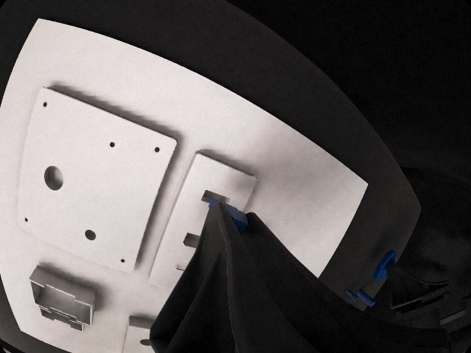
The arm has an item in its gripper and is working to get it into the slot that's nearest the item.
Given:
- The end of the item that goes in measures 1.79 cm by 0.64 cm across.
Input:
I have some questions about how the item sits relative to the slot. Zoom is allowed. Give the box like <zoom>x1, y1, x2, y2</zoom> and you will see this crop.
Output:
<zoom>170, 140, 270, 240</zoom>
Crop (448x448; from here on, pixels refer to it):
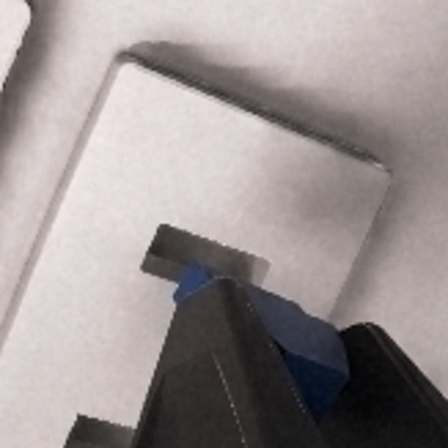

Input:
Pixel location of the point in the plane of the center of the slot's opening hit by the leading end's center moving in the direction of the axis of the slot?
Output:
[204, 257]

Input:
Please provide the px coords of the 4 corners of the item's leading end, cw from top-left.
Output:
[193, 259], [297, 303], [276, 339], [171, 297]

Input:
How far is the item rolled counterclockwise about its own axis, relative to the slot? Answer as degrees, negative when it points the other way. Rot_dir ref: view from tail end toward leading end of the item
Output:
-5

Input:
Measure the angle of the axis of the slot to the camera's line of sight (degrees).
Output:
26

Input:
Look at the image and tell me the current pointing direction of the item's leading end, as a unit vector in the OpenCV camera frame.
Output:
[-0.34, -0.29, 0.90]

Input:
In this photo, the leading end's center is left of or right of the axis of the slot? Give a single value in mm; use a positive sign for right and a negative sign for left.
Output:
-1

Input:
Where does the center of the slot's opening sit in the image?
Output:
[207, 266]

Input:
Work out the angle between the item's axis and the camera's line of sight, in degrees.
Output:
30

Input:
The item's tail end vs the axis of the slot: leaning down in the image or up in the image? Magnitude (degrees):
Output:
2° down

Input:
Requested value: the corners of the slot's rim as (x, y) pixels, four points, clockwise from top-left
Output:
[160, 222], [273, 261], [252, 306], [139, 270]

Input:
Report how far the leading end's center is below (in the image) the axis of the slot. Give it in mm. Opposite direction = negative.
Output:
-2

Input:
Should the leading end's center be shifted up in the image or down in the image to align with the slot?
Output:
down

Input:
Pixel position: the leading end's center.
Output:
[236, 300]

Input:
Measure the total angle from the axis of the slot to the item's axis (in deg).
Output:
2
